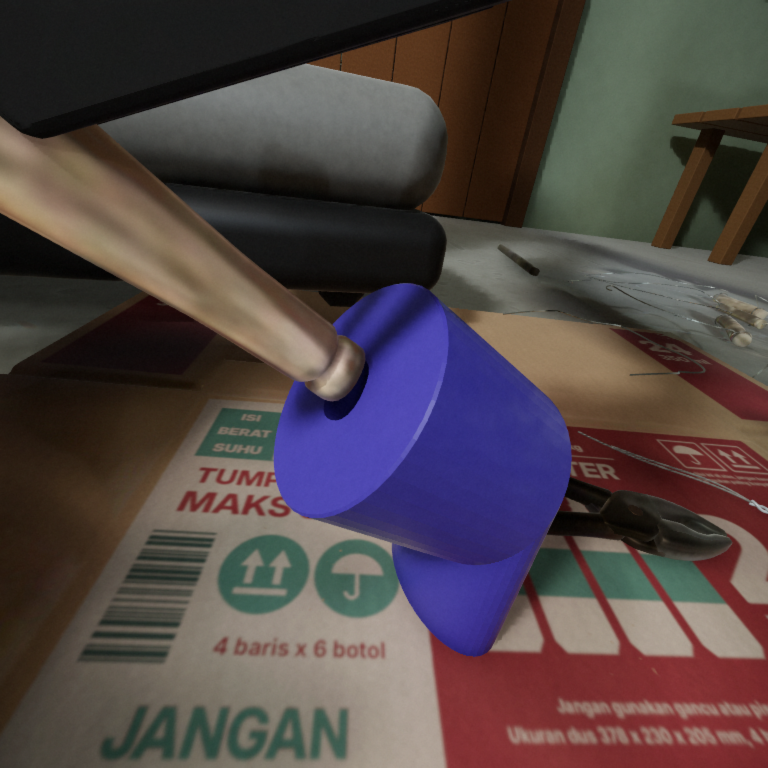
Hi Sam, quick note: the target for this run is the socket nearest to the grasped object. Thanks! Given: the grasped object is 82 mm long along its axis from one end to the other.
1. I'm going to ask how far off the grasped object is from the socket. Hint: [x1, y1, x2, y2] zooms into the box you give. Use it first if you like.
[110, 160, 440, 490]
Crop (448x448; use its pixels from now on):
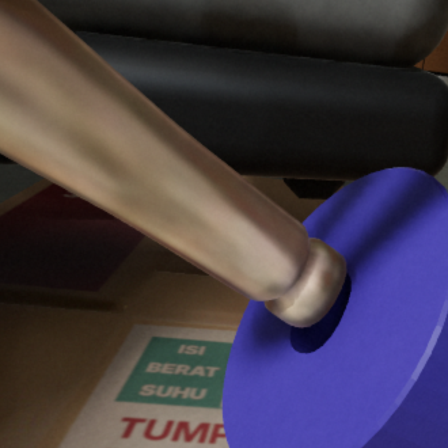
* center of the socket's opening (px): [319, 310]
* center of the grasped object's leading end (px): [315, 289]
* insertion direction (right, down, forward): [0.70, 0.44, 0.56]
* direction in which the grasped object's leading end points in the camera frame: [0.59, 0.45, 0.67]
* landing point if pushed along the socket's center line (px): [328, 297]
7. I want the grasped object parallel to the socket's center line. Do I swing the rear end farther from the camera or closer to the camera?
farther
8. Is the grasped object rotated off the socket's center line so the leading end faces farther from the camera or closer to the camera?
farther
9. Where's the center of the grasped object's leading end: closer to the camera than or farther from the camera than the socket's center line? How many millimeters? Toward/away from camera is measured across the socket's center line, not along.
0 mm
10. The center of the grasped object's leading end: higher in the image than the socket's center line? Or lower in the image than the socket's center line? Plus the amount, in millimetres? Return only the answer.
3 mm higher
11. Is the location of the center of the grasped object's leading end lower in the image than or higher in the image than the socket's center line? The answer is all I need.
higher
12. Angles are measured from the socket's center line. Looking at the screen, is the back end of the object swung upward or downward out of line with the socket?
upward
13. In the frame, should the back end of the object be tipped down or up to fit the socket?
down
